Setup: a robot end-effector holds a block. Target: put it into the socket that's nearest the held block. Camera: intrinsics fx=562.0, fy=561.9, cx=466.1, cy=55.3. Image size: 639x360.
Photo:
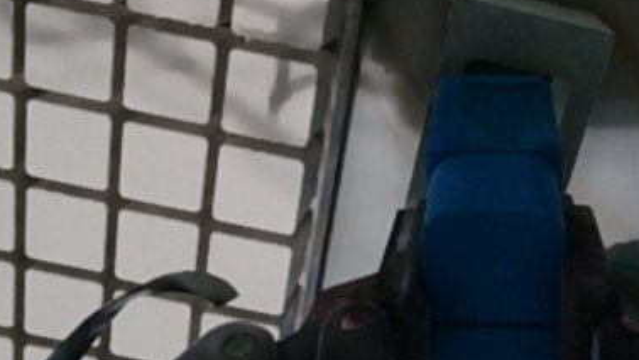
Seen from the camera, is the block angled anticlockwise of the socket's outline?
Yes
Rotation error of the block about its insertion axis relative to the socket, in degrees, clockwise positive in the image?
-14.7
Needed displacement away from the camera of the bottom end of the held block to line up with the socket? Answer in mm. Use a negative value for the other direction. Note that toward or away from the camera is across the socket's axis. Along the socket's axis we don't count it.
+2.6
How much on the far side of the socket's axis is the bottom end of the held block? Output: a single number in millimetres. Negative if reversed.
-2.6
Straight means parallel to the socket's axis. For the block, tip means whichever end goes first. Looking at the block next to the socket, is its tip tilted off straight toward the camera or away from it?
Its tip is tilted off toward the camera.
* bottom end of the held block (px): (493, 170)
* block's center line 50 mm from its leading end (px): (494, 300)
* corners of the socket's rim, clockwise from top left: (466, 55), (573, 81), (518, 261), (420, 238)
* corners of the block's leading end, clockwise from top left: (435, 75), (551, 74), (544, 253), (444, 252)
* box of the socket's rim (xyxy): [420, 55, 573, 261]
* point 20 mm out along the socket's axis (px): (495, 192)
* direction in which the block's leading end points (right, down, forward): [0.04, -0.39, 0.92]
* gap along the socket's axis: 10.9 mm
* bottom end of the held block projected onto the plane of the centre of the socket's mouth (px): (493, 155)
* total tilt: 9.1°
